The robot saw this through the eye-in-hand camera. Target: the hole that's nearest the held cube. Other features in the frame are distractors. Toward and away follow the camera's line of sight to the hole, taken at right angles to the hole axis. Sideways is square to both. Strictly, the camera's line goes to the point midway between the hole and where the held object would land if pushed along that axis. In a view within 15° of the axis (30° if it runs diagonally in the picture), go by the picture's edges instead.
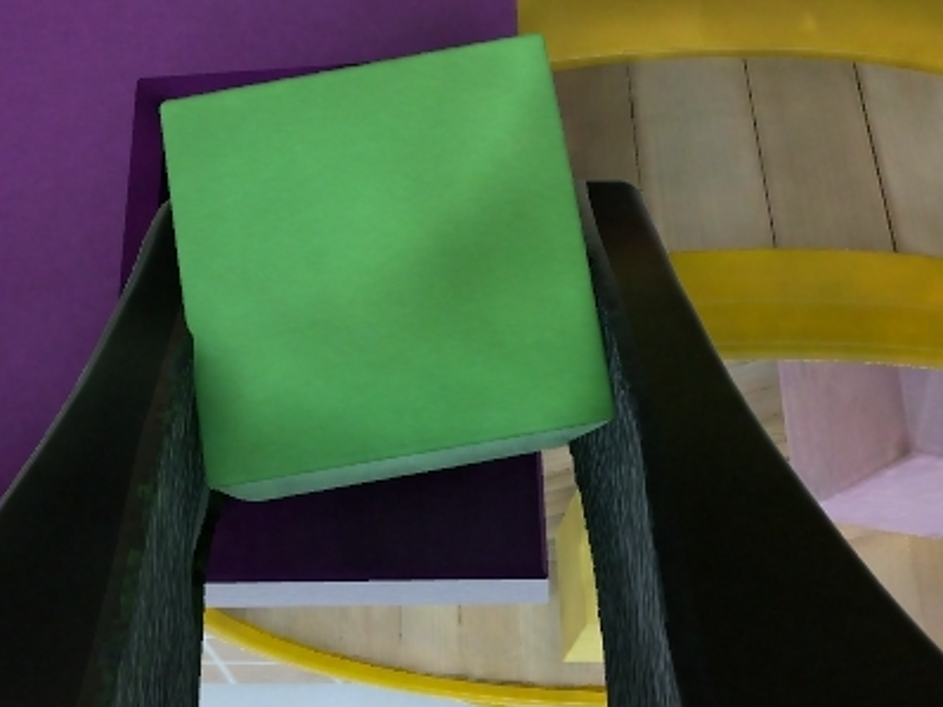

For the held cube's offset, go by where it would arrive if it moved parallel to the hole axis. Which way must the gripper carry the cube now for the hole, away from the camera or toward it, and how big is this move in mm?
Away from the camera, 19.5 mm.
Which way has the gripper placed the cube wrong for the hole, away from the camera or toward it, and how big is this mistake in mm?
Toward the camera, 19.5 mm.
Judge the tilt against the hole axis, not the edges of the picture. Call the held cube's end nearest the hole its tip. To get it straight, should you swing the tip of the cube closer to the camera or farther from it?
closer
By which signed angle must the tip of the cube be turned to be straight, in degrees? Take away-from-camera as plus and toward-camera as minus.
-8°
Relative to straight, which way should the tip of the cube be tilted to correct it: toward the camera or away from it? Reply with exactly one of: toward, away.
toward
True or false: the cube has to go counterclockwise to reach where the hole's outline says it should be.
False.
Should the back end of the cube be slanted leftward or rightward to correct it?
It should be slanted leftward.
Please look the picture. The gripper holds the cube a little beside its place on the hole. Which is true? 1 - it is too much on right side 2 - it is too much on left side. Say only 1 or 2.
1
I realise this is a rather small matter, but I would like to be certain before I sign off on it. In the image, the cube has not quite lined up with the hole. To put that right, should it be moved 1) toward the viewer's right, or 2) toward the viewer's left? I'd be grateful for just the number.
2
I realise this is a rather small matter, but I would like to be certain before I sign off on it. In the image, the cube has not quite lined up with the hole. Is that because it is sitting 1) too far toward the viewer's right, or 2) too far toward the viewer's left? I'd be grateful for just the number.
1
